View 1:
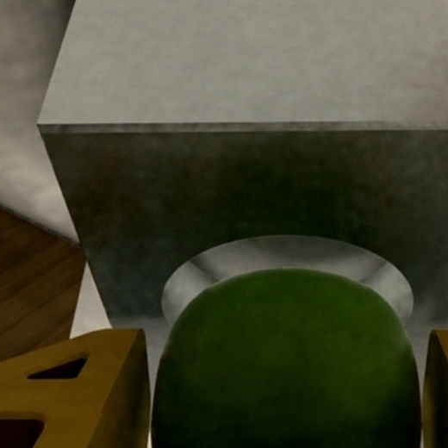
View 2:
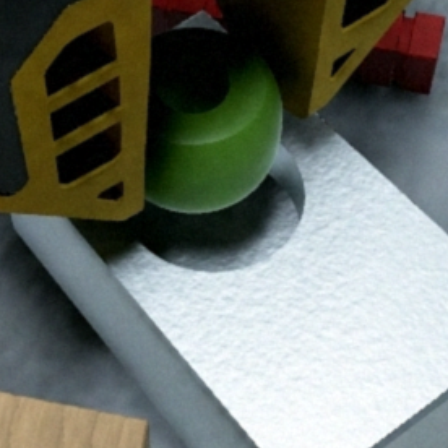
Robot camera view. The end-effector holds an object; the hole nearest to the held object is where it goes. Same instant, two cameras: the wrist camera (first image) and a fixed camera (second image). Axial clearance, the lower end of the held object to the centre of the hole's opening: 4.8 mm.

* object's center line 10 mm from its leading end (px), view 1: (288, 403)
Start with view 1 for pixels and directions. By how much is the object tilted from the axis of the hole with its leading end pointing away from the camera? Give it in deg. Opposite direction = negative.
-1
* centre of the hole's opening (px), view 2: (210, 191)
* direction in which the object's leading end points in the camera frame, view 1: [-0.02, -0.74, 0.67]
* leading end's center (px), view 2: (192, 153)
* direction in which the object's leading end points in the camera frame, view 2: [0.12, 0.61, 0.78]
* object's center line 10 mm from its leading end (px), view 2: (192, 119)
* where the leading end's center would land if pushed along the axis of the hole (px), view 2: (192, 169)
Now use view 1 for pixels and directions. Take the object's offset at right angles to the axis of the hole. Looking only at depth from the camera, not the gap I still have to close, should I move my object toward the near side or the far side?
Toward the far side.
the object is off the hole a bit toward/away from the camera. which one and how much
toward, 5.4 mm
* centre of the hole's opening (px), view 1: (288, 308)
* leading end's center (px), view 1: (289, 320)
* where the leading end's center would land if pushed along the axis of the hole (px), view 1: (290, 285)
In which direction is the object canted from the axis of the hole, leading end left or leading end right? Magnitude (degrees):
0°
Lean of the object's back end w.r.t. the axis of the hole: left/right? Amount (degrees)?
0°
